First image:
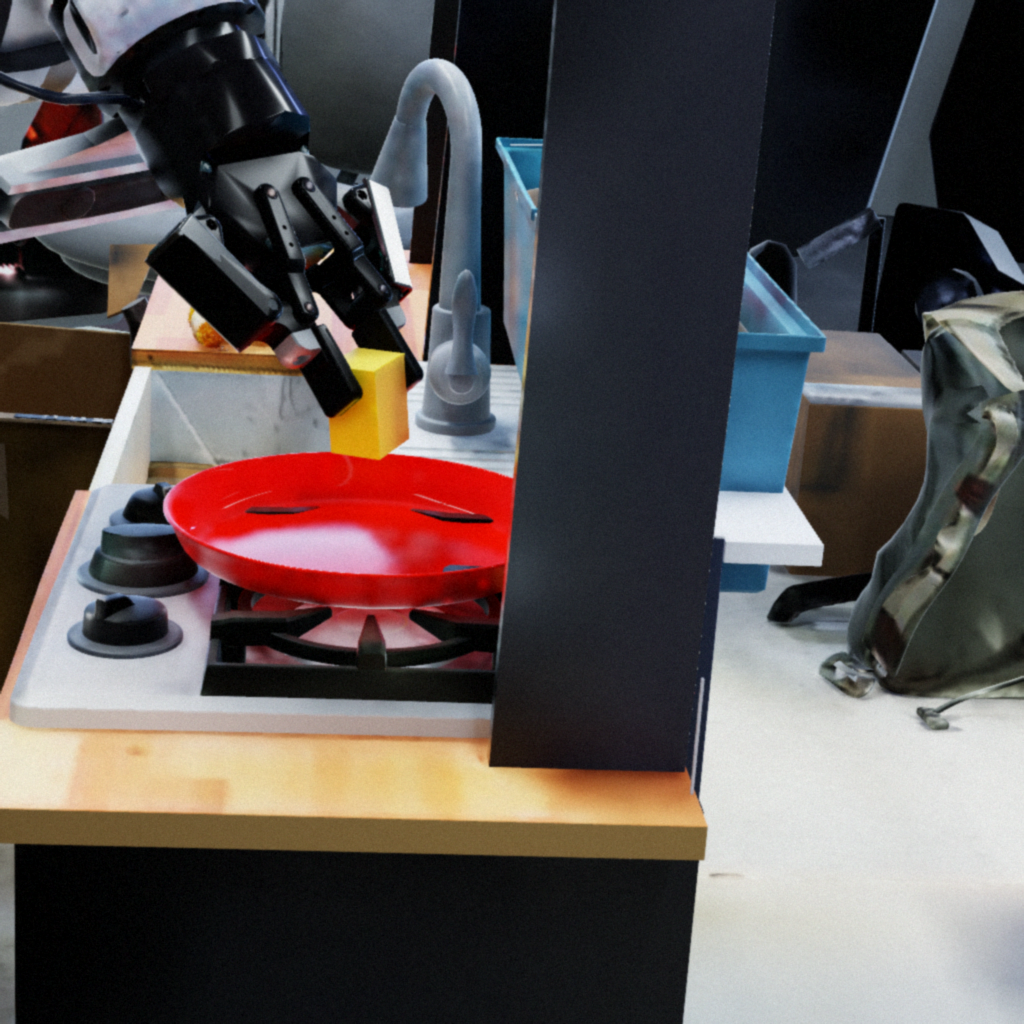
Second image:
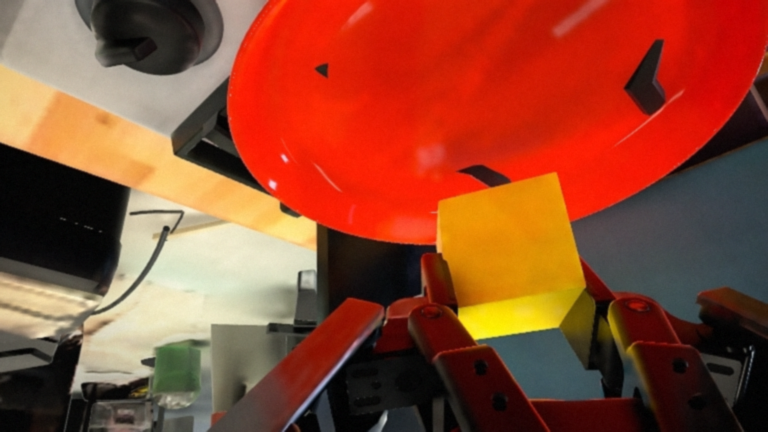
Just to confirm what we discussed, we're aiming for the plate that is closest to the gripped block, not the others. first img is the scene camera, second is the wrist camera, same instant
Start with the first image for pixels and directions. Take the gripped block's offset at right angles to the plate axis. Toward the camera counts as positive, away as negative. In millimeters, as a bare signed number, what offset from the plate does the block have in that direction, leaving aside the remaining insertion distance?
1.9
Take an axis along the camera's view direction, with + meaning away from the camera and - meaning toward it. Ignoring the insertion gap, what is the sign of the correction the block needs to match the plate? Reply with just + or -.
+
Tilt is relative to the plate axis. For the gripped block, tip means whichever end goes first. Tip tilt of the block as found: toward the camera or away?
As found, the tip is tilted 2° toward the camera.
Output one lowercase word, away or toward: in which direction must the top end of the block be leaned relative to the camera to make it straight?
toward
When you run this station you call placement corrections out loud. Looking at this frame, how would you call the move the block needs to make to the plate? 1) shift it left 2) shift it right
1
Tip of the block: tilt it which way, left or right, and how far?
6° to the left
